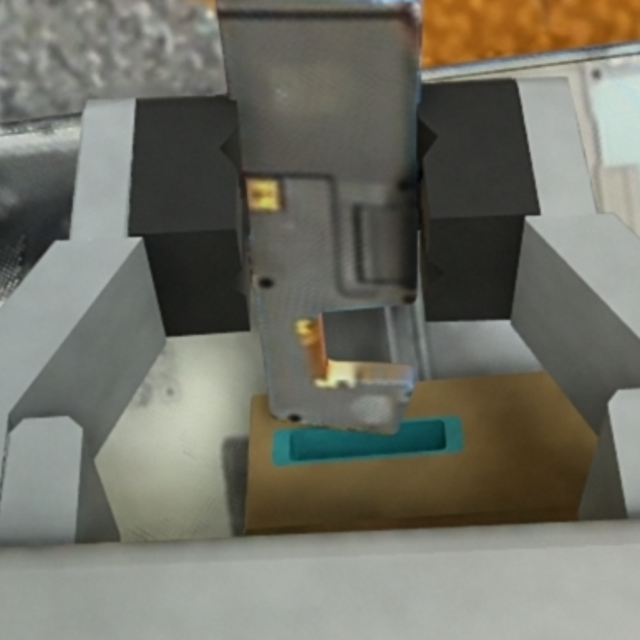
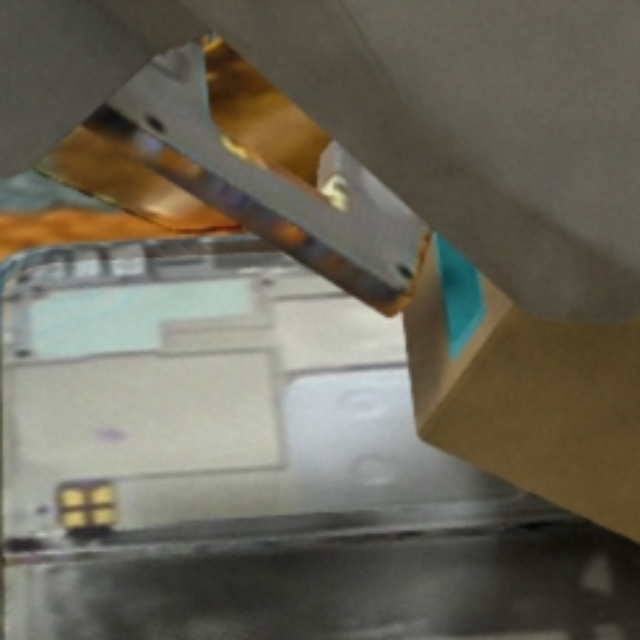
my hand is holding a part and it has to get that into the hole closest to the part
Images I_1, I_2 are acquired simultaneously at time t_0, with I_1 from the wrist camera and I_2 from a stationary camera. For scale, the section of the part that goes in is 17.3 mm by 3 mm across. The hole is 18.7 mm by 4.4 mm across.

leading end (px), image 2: (424, 267)

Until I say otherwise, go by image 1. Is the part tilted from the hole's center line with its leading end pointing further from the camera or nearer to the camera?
further

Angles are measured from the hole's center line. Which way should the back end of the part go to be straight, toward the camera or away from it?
Away from the camera, by 6°.

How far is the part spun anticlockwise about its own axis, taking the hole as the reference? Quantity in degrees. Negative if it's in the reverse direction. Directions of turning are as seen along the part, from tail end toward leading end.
-5
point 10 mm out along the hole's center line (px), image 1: (357, 384)

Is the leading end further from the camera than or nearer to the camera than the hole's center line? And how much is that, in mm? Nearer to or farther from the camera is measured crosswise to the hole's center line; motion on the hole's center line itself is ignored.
0 mm
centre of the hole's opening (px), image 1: (366, 440)
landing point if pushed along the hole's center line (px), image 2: (459, 284)

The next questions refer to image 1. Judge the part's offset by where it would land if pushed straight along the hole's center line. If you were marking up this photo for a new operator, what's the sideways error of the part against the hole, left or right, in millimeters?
Left, 3 mm

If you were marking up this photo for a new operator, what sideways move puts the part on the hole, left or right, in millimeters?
Right, 3 mm

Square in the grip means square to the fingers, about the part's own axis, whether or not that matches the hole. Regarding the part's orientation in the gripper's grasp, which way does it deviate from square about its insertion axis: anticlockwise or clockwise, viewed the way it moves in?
Clockwise
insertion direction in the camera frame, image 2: [0.83, 0.40, 0.38]
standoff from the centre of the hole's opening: 3 mm
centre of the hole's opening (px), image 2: (457, 264)
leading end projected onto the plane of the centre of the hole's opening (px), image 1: (342, 441)
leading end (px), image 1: (338, 423)
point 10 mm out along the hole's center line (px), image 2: (354, 213)

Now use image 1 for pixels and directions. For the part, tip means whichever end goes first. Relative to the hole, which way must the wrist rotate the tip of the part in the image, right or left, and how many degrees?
Right, 5 degrees

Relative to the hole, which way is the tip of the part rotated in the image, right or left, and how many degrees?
Left, 5 degrees
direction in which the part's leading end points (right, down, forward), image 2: [0.79, 0.52, 0.33]

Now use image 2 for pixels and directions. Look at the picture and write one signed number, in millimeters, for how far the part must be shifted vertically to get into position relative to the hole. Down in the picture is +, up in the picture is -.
-1 mm

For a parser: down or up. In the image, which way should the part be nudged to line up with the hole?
up
